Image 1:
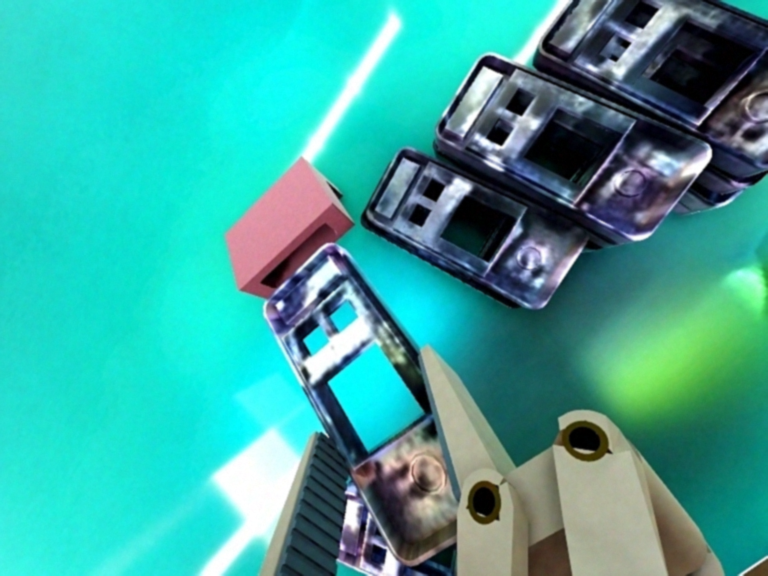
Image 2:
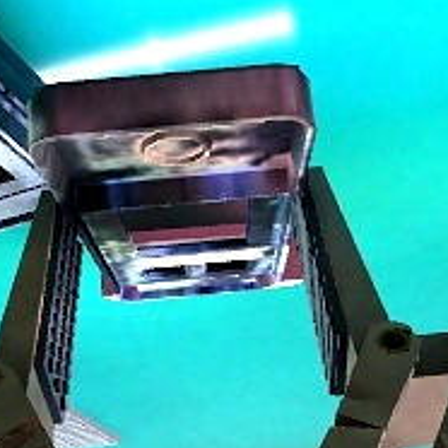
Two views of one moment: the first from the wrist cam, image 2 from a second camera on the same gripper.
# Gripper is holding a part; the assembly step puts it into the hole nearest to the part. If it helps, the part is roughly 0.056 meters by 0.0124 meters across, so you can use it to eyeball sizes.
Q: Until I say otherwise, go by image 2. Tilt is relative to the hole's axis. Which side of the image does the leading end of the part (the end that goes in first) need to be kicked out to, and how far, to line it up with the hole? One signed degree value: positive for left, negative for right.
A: 3°
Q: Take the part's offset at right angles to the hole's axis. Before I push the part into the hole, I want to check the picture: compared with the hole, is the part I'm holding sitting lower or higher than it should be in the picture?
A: lower
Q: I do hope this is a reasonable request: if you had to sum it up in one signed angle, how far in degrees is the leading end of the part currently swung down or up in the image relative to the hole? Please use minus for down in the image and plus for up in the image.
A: -12°
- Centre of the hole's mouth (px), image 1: (298, 257)
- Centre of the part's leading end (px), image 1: (301, 275)
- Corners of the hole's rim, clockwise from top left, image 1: (258, 282), (324, 222), (338, 233), (275, 289)
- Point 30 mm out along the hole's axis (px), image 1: (314, 293)
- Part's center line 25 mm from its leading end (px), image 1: (324, 311)
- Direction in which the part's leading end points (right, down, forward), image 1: [-0.57, -0.75, 0.32]
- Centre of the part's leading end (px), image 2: (198, 279)
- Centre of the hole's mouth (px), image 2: (203, 255)
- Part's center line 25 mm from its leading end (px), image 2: (195, 259)
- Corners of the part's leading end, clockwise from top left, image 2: (127, 270), (266, 257), (270, 288), (129, 302)
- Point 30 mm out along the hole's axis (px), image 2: (204, 247)
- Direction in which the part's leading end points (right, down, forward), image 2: [-0.01, 0.28, 0.96]
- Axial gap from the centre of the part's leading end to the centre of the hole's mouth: 23.2 mm
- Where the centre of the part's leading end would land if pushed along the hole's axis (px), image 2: (197, 282)
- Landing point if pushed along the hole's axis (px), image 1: (289, 247)
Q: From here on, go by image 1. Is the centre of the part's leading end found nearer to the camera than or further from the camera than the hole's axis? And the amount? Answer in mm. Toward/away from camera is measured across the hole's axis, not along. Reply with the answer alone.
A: 10.6 mm nearer
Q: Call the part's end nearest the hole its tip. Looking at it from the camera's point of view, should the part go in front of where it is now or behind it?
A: behind
